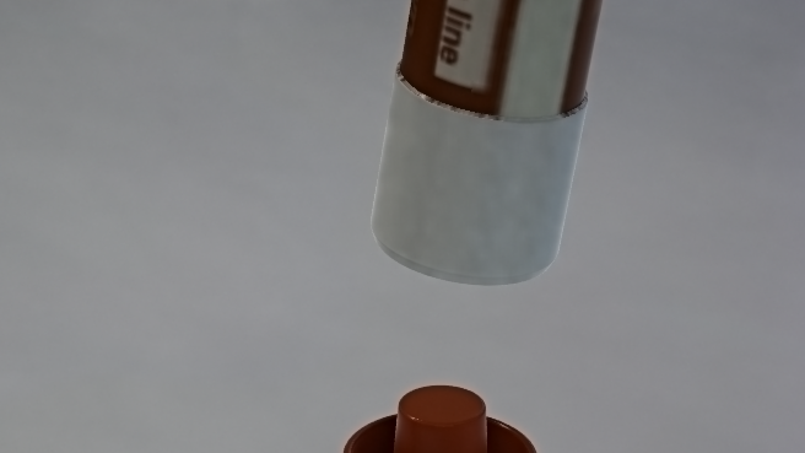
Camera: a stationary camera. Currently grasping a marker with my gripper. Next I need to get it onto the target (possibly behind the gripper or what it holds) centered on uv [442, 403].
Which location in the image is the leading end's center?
(462, 246)
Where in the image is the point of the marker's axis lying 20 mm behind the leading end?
(497, 47)
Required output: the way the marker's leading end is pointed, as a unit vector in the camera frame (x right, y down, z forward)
[-0.13, 0.87, 0.47]
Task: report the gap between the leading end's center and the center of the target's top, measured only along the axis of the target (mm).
17.1 mm
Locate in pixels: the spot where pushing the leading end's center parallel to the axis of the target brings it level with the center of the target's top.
(457, 408)
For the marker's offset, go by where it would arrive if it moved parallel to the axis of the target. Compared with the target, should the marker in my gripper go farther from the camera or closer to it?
It should go farther from the camera.
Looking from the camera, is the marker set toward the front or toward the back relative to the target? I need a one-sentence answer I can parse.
It is set toward the front.
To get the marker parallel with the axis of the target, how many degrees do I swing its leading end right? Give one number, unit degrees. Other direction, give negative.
7
